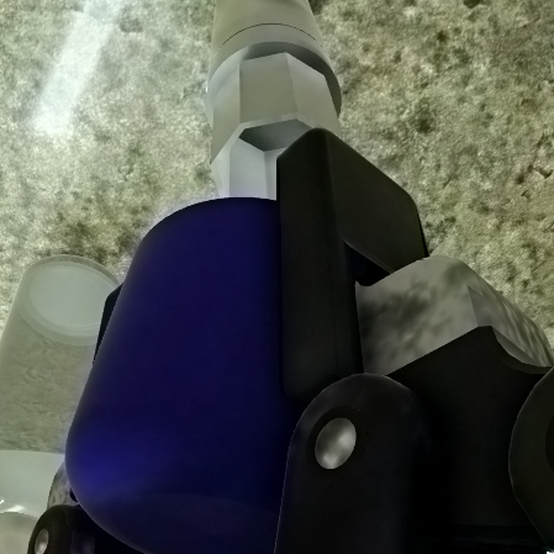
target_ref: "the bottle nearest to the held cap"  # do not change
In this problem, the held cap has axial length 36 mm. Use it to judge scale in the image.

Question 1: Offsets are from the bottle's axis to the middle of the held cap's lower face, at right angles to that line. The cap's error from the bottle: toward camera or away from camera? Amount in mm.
Toward camera, 9.3 mm.

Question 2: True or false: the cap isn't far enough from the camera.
True

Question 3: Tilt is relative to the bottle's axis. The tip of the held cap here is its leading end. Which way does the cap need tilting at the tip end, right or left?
Left

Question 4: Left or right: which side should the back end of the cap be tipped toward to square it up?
Right

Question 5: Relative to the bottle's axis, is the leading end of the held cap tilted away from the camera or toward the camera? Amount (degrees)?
1° away

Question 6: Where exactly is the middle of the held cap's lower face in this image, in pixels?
[252, 300]

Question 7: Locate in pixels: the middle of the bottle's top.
[282, 175]

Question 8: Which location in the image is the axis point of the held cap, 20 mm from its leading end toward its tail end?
[233, 416]

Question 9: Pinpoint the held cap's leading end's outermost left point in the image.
[132, 295]

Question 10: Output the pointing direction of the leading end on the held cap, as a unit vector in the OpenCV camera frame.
[0.14, -0.58, 0.80]

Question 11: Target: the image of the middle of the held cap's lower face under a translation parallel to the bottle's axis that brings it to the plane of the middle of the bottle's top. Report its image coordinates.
[248, 140]
